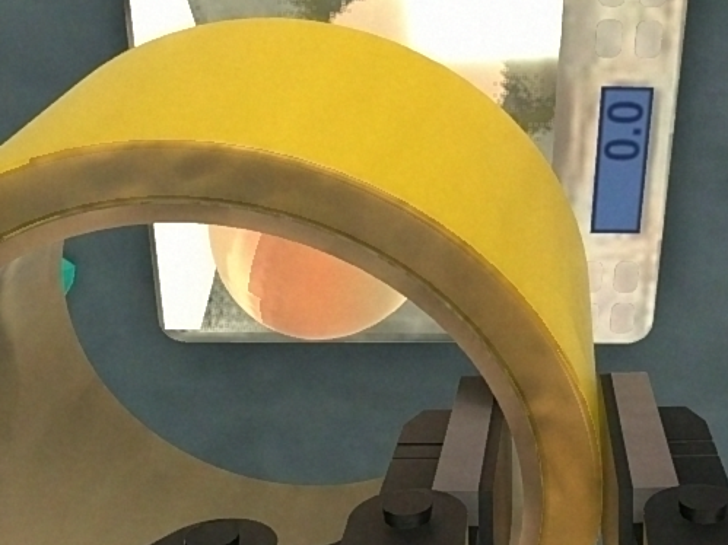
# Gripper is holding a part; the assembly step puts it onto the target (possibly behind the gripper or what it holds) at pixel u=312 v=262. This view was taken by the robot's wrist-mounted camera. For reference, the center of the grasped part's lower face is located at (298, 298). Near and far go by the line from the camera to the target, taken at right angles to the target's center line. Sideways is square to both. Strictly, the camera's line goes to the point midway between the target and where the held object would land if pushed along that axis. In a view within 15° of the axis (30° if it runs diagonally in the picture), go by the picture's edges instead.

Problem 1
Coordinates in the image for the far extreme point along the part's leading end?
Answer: (225, 516)
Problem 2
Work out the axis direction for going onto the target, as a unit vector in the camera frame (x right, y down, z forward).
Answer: [-0.04, -0.41, 0.91]
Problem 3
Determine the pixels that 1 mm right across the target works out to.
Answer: 5.2
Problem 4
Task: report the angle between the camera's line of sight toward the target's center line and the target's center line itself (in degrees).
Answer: 32
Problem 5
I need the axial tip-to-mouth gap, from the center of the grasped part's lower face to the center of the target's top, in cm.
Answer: 2.2
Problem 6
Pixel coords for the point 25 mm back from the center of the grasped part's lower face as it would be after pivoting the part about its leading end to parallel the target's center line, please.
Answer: (268, 385)
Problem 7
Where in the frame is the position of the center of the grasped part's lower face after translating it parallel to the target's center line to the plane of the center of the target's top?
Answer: (318, 238)
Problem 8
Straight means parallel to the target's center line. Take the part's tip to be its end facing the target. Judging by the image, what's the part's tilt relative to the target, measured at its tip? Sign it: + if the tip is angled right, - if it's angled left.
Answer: 2°
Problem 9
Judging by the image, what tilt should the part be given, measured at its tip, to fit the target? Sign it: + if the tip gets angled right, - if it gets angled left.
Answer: -2°
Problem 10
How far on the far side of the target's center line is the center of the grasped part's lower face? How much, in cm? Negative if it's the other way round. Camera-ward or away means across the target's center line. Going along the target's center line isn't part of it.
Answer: -0.6
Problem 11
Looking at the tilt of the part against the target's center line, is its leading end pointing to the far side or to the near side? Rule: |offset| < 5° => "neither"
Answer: neither
